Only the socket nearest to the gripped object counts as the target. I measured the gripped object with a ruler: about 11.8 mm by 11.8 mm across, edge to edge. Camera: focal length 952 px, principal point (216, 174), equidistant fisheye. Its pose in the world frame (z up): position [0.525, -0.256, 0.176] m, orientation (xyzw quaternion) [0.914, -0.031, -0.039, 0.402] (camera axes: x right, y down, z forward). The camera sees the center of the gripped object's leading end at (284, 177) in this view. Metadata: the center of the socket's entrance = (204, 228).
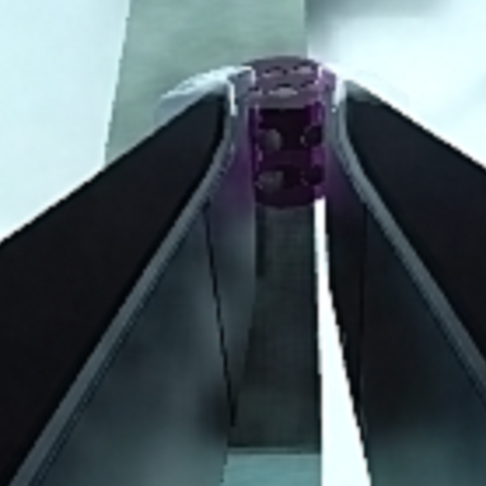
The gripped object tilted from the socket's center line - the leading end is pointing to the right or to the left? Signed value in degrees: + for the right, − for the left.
-1
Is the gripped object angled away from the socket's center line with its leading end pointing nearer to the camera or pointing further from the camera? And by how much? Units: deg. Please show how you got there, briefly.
Leading end at (284, 177)
10 mm back along its center line: (280, 97)
If it were straight, that would be at (280, 111)
The difference has a component of 16.5 px further from the camera
At about 6.64 px/mm, that's 16.5 / 6.64 = 2.5 mm
Its back end leans asin(2.5 / 10) = 14° that way, so its leading end points nearer to the camera
Final answer: Nearer, 14°
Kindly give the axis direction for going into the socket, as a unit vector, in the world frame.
[0.00, -1.00, 0.00]
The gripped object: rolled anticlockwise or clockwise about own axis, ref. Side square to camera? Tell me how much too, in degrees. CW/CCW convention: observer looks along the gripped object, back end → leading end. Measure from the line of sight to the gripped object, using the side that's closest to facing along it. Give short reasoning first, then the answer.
Across its leading end, its midline runs from (231, 184) to (336, 170)
Square to the camera, that would run from (230, 179) to (337, 175)
So it's rolled about 9° anticlockwise
Final answer: Anticlockwise, 9°
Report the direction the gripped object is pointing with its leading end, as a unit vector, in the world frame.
[0.00, -0.97, 0.25]
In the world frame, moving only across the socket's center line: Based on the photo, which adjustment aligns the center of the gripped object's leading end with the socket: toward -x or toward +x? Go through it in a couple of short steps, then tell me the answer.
Move to the right ≈ -9.4 mm, along [0.99, 0.00, -0.10]
Move further from the camera ≈ -2.1 mm, along [-0.10, 0.00, -0.99]
x: -9.4 × 0.99 + -2.1 × -0.1 = -9.1 mm
Final answer: -x
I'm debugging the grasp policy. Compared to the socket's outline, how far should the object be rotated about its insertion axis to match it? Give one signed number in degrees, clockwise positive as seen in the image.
11°
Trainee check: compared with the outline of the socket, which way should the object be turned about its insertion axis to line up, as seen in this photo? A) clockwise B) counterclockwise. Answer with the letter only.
A
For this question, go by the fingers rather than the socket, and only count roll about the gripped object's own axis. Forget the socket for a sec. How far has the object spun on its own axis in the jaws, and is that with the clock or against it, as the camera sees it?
10 degrees against the clock
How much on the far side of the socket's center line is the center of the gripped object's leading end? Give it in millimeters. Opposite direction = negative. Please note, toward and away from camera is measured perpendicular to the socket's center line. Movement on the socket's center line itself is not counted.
2.1
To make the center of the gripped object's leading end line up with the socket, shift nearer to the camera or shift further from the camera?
Nearer
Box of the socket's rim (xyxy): [137, 180, 267, 280]
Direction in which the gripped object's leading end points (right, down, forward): [0.07, 0.84, 0.54]
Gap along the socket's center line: 4.9 mm
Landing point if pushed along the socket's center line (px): (285, 206)
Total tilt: 14°
